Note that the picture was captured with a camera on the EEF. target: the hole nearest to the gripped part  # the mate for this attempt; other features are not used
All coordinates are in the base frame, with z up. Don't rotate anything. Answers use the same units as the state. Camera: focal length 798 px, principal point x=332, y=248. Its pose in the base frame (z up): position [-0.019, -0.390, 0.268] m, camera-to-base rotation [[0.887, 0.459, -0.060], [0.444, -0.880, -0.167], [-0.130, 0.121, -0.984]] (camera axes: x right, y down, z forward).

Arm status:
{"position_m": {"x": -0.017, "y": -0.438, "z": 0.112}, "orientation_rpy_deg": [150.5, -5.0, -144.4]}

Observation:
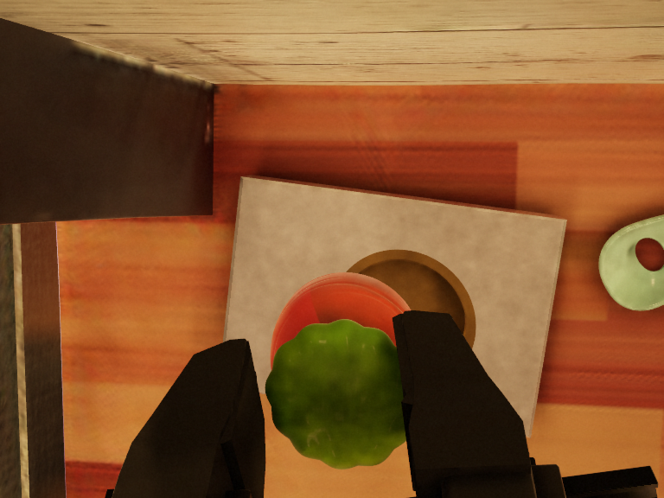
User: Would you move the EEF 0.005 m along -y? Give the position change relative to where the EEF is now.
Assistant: {"x": 0.000, "y": -0.005, "z": 0.000}
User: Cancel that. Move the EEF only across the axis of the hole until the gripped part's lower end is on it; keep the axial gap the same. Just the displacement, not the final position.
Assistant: {"x": 0.012, "y": -0.001, "z": 0.000}
